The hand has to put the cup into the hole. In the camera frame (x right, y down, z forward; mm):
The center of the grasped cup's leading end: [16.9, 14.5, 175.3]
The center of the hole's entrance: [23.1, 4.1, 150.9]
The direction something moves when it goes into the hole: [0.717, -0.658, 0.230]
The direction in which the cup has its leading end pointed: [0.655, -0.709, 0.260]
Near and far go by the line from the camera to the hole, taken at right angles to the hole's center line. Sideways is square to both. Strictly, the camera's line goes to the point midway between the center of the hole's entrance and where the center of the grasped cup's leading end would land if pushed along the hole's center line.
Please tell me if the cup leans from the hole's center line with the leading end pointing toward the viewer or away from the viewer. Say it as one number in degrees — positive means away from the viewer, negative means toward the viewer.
+1

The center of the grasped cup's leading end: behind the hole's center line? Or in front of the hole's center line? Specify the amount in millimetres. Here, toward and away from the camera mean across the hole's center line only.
behind, 26.6 mm

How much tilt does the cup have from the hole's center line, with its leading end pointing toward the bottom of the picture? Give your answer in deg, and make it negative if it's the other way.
-5
